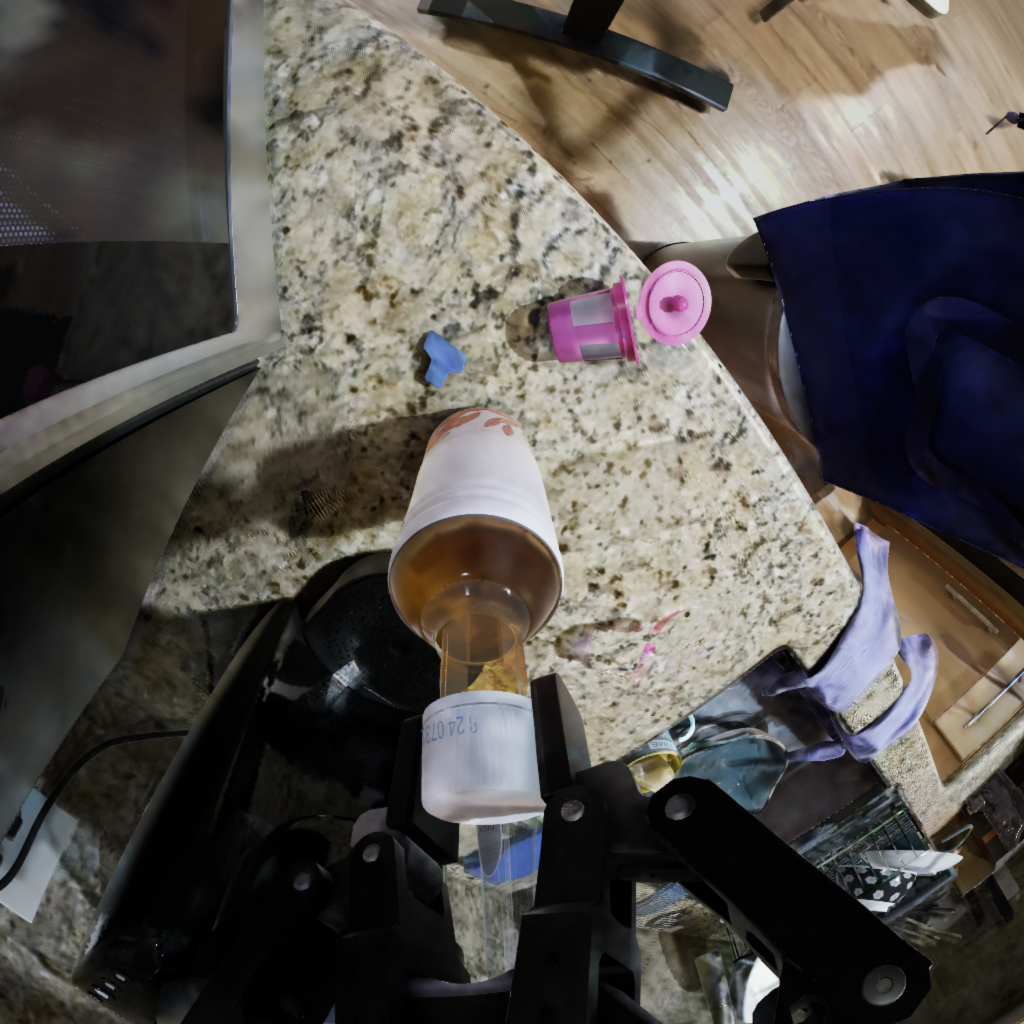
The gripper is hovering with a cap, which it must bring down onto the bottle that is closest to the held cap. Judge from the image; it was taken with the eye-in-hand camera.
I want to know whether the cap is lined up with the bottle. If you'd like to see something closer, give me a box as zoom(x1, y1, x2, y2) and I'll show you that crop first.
zoom(400, 550, 670, 820)
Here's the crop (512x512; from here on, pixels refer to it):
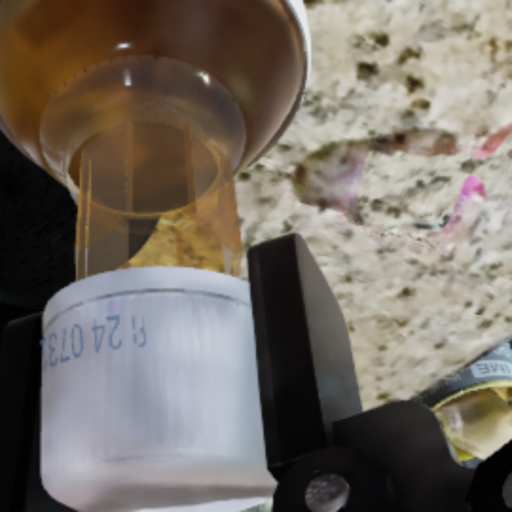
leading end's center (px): (158, 319)
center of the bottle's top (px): (157, 273)
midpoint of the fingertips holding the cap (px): (176, 317)
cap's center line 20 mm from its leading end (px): (165, 460)
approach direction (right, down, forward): [-0.06, -0.43, 0.90]
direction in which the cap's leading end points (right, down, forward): [-0.07, -0.65, 0.75]
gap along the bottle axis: 0.0137 m
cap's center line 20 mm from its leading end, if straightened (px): (161, 441)
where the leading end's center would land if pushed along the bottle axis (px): (157, 249)
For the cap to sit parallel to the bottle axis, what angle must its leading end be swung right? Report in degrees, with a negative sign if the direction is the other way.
1
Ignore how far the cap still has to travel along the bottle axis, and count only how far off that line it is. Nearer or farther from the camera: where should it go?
farther
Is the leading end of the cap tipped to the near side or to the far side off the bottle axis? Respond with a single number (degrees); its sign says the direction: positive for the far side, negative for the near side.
-15
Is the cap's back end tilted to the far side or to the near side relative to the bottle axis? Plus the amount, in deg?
far side, 15°
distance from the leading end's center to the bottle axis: 0.0049 m
